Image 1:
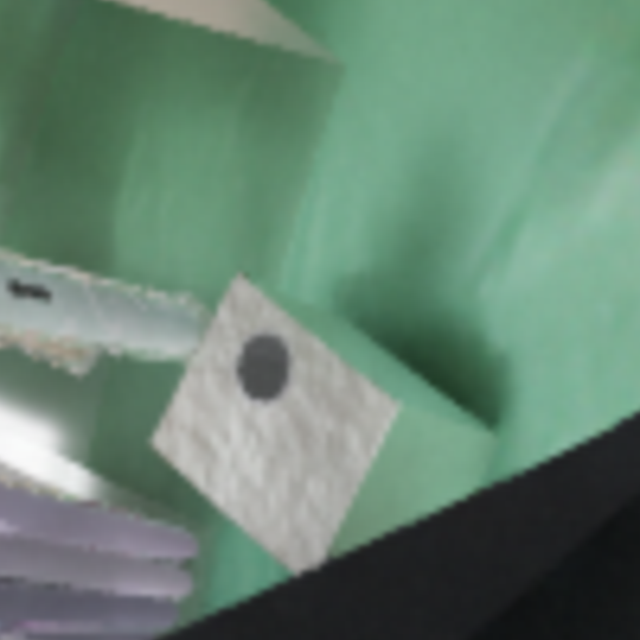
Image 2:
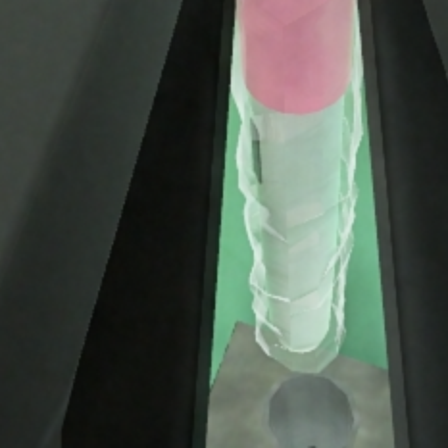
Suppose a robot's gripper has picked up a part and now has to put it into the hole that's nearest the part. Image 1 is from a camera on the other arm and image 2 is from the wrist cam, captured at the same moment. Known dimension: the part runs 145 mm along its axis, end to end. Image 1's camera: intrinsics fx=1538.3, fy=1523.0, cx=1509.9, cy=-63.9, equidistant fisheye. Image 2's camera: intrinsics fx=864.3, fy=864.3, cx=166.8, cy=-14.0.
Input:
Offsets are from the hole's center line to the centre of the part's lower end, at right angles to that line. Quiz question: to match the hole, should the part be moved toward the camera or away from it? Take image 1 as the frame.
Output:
Toward it
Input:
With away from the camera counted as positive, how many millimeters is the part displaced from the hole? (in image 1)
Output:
0.6 mm
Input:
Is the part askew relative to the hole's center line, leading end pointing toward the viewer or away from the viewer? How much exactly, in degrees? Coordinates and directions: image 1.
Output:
away, 2°
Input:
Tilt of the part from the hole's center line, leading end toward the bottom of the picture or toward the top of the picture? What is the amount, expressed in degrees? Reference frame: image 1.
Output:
up, 7°
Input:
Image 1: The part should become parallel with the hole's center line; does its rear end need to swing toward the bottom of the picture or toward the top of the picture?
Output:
up
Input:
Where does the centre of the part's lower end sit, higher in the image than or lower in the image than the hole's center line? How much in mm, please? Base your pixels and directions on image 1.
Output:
higher, 1.7 mm
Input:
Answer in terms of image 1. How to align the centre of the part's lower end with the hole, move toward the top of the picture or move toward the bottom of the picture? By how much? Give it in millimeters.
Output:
down, 1.7 mm
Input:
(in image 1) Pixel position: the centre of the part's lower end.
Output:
(190, 331)
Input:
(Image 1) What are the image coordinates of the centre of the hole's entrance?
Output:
(263, 367)
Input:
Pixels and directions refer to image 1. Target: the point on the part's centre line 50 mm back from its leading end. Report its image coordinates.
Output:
(56, 305)
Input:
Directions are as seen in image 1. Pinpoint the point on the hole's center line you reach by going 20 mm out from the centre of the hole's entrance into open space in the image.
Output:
(218, 350)
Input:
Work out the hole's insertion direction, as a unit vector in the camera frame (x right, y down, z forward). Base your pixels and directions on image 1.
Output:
[-0.16, 0.43, 0.89]
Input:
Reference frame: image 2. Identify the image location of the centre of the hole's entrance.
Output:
(310, 415)
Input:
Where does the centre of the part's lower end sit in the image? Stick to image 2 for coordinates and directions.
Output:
(300, 330)
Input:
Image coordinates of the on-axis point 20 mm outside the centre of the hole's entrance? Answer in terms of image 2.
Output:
(306, 370)
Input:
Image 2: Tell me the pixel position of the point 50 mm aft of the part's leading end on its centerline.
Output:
(298, 195)
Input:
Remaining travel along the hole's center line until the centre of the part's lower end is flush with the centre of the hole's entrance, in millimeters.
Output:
31.9 mm
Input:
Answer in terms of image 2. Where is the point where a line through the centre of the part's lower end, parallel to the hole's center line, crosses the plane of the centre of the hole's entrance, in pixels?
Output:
(307, 407)
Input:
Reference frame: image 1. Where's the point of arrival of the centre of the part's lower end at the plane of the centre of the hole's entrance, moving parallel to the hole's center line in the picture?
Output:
(263, 360)
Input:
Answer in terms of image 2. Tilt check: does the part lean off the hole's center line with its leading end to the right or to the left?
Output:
left
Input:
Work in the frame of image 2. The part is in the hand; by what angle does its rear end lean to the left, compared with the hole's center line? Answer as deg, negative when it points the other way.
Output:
-2
